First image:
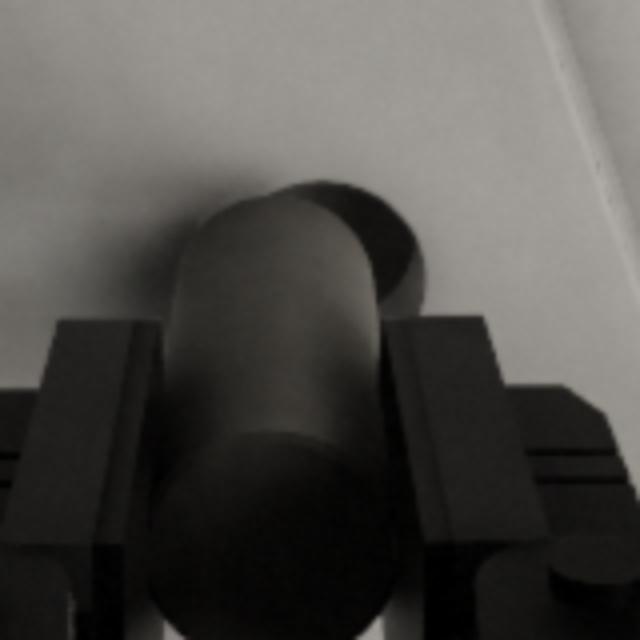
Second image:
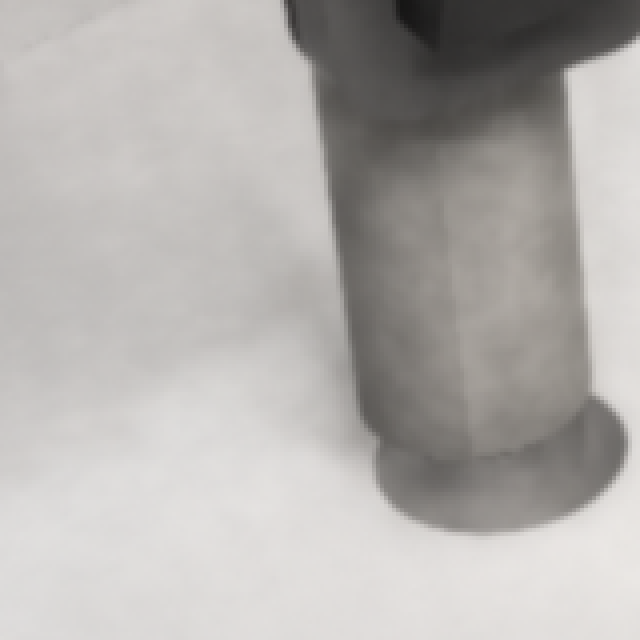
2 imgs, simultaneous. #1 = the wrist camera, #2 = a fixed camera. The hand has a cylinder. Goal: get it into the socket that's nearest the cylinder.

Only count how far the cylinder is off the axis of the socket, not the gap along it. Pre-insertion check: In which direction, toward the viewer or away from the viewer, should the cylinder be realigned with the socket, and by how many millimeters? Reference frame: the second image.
Toward the viewer, 3.6 mm

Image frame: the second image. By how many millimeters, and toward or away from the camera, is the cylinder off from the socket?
3.6 mm away from the camera.

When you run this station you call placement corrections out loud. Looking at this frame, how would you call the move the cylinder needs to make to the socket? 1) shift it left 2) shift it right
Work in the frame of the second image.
2

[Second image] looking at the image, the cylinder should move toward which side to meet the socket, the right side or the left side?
the right side
